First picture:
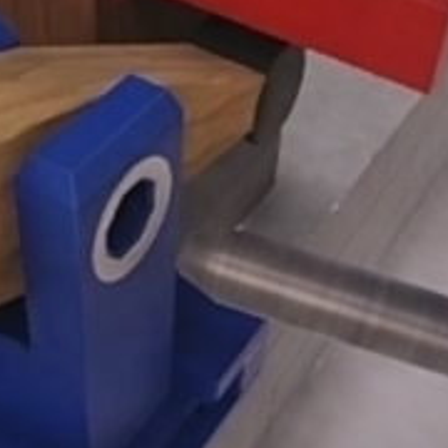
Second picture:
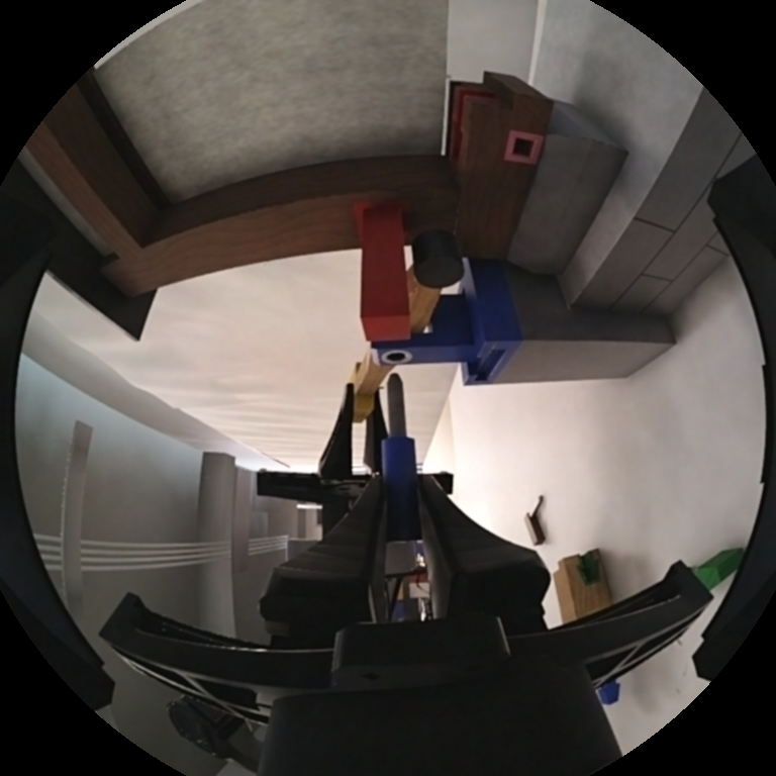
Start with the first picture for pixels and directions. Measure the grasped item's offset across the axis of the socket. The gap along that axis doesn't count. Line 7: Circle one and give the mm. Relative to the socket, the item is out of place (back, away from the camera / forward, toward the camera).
Forward, toward the camera, 3.0 mm
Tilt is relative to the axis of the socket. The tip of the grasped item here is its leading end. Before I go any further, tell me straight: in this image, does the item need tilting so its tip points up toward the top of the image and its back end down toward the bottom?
Yes
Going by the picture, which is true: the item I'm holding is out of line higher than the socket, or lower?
lower
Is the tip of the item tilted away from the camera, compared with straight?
No
